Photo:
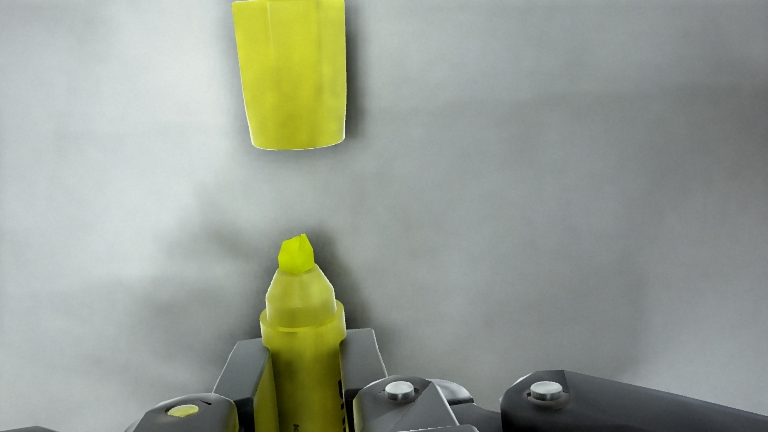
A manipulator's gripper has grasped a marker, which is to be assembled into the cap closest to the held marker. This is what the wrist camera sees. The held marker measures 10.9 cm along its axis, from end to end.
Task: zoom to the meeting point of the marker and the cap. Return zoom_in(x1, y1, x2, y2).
zoom_in(110, 20, 460, 370)
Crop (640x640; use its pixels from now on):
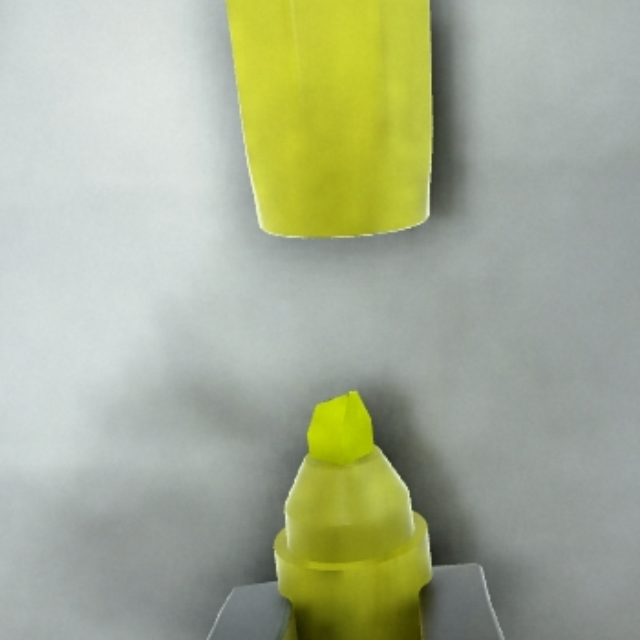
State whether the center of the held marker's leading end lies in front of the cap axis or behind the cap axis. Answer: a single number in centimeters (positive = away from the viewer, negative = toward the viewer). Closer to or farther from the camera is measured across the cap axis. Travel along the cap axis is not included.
-0.02
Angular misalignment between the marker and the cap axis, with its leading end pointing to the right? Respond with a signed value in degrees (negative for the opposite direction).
-1
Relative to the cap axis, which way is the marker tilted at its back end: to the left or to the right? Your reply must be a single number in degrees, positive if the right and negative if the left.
1
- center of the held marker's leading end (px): [338, 389]
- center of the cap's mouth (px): [345, 222]
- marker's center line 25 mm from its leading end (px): [363, 613]
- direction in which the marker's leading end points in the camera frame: [-0.06, -0.96, -0.28]
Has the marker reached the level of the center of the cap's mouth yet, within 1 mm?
no
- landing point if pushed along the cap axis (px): [324, 223]
